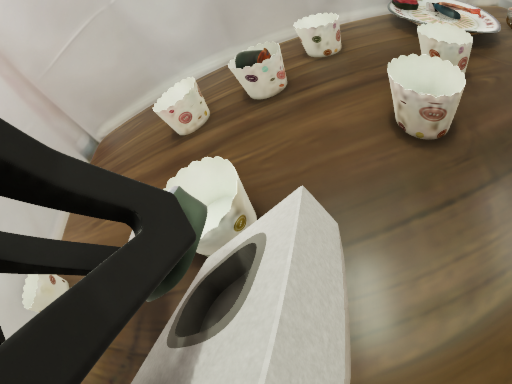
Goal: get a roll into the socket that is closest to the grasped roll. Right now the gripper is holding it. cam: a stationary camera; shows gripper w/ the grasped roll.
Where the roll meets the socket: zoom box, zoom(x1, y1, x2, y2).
zoom(80, 190, 270, 380)
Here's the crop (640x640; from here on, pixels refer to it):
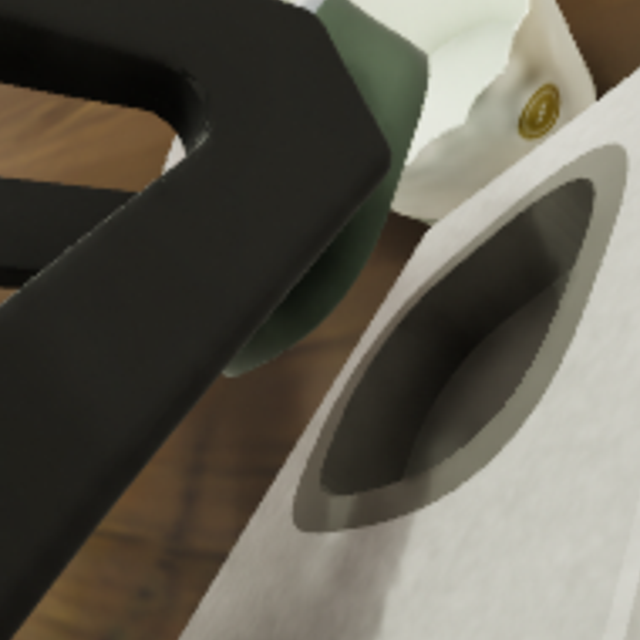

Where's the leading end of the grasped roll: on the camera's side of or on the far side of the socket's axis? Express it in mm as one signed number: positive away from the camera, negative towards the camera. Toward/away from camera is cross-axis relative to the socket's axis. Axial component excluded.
1

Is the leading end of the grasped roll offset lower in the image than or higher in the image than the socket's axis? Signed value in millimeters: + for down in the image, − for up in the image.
-1

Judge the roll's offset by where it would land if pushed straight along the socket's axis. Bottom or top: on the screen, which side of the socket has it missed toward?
top

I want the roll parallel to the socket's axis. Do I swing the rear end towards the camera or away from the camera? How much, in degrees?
away, 10°

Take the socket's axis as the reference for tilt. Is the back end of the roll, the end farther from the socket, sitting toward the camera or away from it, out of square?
Toward the camera

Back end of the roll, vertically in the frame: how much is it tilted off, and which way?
10°, down

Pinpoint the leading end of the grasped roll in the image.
[325, 218]

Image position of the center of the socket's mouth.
[452, 337]

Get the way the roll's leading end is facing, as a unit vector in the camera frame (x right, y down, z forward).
[0.72, 0.59, 0.36]

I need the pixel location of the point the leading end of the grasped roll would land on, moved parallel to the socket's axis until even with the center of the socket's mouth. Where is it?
[453, 329]
